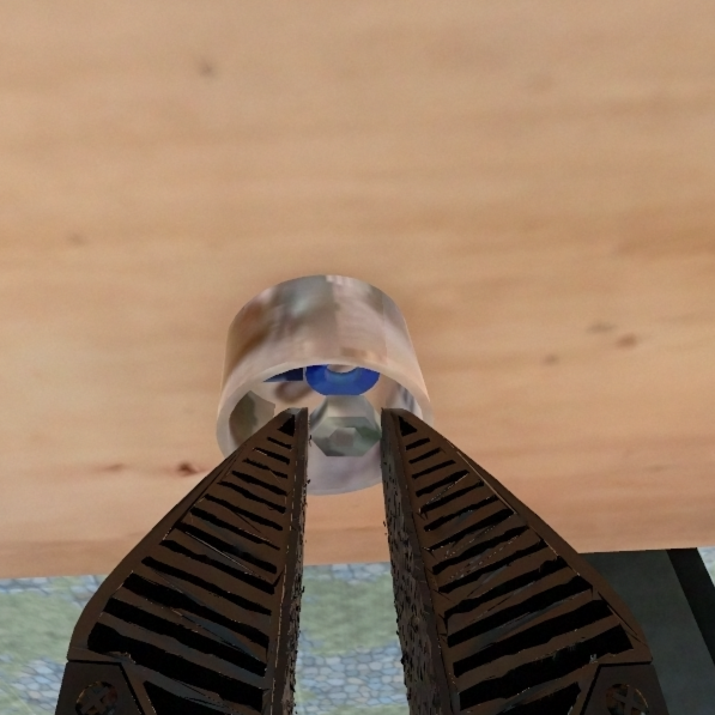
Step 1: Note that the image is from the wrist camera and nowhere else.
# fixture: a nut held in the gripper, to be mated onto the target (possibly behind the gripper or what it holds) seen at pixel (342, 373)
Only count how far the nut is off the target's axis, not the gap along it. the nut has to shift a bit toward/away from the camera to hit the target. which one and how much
away, 9.0 mm
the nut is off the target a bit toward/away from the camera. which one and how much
toward, 9.0 mm
